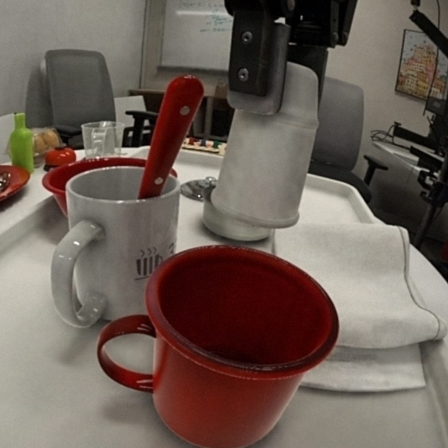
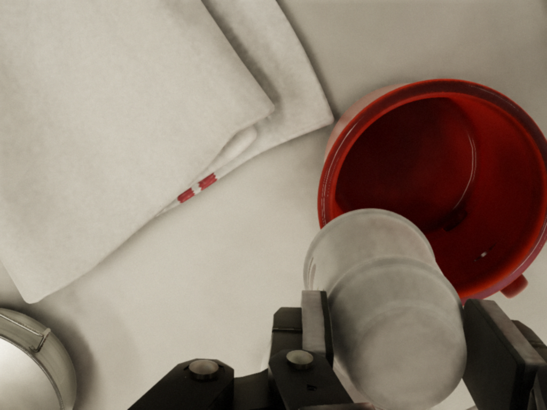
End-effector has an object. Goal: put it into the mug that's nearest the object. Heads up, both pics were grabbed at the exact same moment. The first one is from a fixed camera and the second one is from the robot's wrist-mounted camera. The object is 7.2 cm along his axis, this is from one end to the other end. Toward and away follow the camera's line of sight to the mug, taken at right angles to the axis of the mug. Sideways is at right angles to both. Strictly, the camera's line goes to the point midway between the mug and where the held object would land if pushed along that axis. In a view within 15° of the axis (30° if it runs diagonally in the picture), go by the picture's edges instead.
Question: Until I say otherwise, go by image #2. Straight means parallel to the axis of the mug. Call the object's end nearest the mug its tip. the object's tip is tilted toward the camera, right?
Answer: no
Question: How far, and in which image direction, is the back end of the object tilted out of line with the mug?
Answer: 2.1° to the right
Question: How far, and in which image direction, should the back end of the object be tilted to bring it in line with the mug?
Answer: 2.1° to the left
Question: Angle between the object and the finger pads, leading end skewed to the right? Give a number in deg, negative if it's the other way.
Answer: 0.0
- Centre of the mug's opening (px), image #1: x=247, y=293
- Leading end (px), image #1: x=255, y=206
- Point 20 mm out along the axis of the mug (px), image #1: x=256, y=256
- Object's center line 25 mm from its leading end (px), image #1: x=266, y=159
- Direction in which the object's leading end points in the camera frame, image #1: [-0.12, 0.79, 0.61]
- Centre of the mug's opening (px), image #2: x=436, y=201
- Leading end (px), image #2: x=368, y=272
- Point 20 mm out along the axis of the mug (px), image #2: x=449, y=214
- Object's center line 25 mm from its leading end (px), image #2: x=379, y=296
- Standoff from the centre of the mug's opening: 29.2 mm
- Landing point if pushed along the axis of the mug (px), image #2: x=359, y=245
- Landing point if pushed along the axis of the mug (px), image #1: x=244, y=256
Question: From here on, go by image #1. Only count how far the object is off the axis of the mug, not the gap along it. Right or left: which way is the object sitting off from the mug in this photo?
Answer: left
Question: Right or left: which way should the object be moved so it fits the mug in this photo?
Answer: right
